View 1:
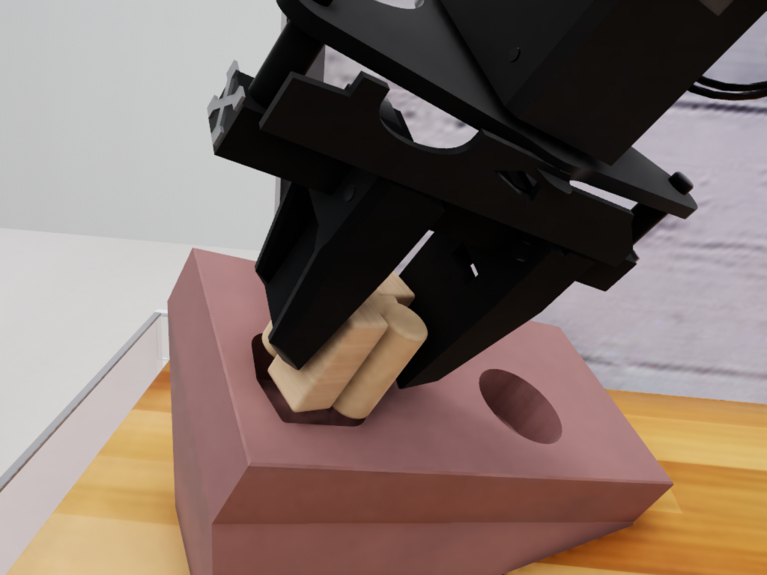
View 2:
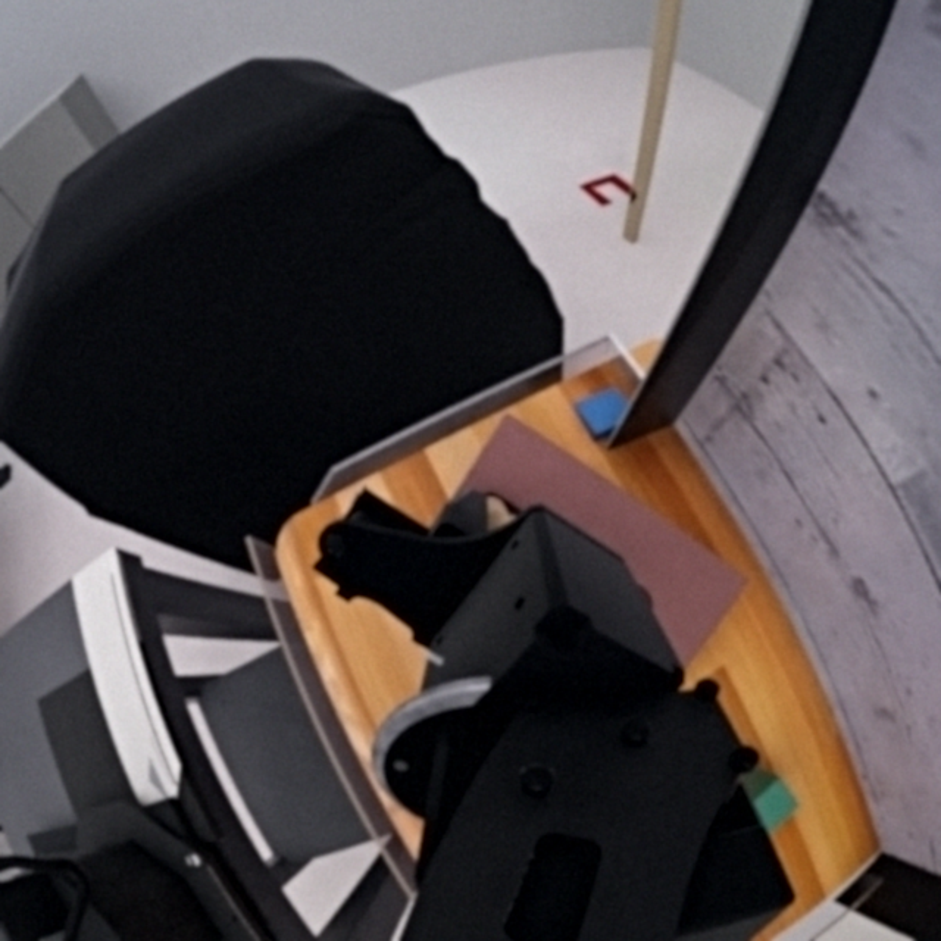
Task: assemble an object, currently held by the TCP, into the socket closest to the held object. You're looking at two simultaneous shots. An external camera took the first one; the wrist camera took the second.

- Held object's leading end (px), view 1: (317, 375)
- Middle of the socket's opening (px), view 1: (311, 379)
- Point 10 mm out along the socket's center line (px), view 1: (330, 349)
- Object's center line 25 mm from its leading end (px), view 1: (371, 296)
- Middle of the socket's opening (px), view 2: (493, 532)
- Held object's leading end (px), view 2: (494, 535)
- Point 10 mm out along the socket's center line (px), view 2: (494, 538)
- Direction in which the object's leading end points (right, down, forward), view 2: [-0.03, -0.12, 0.99]
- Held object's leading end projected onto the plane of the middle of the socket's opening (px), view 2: (494, 534)
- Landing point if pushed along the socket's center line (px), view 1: (313, 380)

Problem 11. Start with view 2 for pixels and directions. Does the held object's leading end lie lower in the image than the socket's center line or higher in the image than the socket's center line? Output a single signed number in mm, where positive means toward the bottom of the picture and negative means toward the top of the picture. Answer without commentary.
0.6

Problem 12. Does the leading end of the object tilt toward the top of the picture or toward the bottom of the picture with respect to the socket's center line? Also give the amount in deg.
Up, 0.8°

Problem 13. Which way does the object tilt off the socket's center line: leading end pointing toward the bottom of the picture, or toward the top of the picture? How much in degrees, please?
Up, 0.8°

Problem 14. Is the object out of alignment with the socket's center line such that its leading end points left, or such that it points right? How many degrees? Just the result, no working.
Left, 2.8°

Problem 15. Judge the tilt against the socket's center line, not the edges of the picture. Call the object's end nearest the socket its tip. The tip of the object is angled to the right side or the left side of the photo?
It is angled to the left side.

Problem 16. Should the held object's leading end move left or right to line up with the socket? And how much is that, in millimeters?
Left, 0.2 mm
